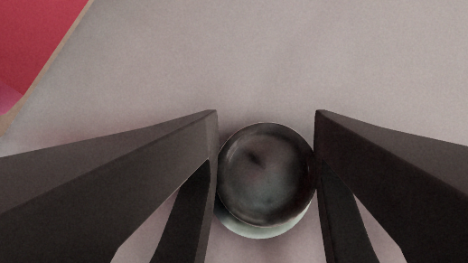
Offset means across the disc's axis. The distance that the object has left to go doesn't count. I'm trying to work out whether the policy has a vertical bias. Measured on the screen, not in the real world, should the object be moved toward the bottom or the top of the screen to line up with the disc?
Bottom
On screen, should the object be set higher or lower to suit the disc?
lower
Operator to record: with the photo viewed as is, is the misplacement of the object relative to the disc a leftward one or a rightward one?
Rightward
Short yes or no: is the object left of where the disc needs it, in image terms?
No
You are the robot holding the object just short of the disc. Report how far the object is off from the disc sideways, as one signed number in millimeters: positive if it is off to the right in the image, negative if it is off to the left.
+1.8 mm
